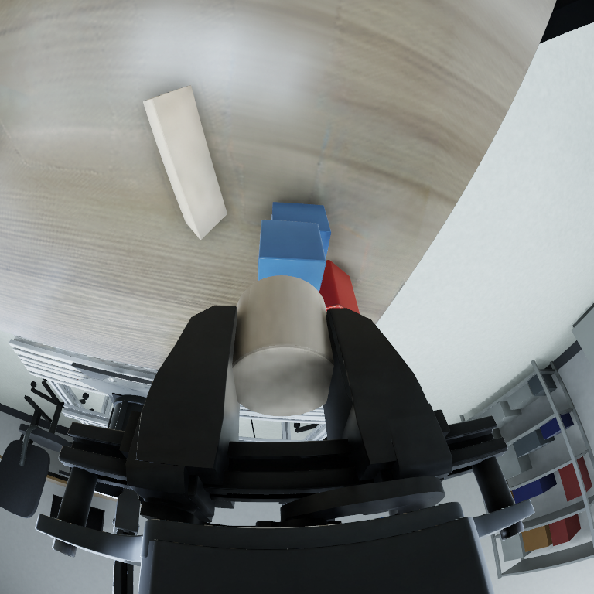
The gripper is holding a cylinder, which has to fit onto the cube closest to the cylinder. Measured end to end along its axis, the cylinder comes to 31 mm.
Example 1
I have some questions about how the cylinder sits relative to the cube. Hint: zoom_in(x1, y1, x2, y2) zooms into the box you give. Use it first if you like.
zoom_in(90, 150, 430, 490)
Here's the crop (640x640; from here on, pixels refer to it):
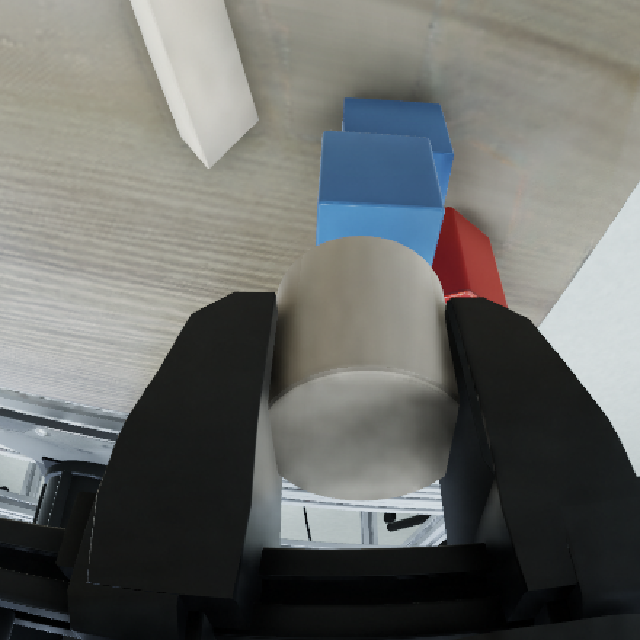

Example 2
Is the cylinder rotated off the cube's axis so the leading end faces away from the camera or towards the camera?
Away

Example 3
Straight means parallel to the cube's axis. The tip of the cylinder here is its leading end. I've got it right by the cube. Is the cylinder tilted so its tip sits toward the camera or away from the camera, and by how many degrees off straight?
Tip away from the camera, 11°

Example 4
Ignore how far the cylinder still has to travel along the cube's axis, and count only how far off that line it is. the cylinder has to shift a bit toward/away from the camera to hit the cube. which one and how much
away, 13 mm

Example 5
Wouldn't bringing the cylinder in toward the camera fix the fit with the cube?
No
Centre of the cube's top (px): (375, 255)
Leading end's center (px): (360, 305)
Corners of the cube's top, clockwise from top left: (316, 201), (446, 209), (424, 300), (313, 296)
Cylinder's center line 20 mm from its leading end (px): (362, 388)
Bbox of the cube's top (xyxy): [313, 201, 446, 300]
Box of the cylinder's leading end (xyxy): [276, 233, 442, 366]
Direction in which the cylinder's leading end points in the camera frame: [-0.06, -0.57, 0.82]

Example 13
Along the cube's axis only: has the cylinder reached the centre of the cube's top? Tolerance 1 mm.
No
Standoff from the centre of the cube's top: 27 mm
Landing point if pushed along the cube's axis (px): (357, 209)
